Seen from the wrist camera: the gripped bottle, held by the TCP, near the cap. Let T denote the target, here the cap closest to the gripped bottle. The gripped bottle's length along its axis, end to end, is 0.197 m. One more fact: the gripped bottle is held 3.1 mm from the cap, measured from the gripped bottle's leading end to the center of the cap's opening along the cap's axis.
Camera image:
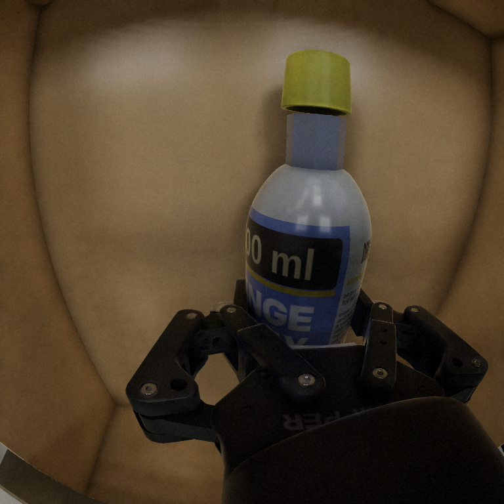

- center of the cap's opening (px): (316, 110)
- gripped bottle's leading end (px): (316, 116)
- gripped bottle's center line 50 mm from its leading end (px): (310, 215)
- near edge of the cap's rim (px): (316, 106)
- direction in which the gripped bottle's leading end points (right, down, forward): [0.01, -0.90, -0.43]
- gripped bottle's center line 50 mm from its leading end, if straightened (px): (307, 215)
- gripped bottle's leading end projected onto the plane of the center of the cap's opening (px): (317, 110)
